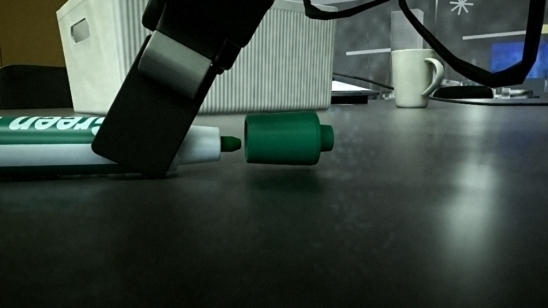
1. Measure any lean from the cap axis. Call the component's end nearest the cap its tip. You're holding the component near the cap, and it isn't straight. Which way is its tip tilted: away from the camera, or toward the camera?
away
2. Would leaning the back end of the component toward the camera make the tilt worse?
Yes
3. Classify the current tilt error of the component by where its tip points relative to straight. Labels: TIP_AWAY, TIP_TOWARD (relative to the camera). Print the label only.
TIP_AWAY
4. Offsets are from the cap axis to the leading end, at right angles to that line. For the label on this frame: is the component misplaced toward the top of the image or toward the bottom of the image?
Bottom
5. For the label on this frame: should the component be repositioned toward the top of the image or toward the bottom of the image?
Top
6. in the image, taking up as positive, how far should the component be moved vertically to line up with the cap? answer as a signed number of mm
+1.6 mm
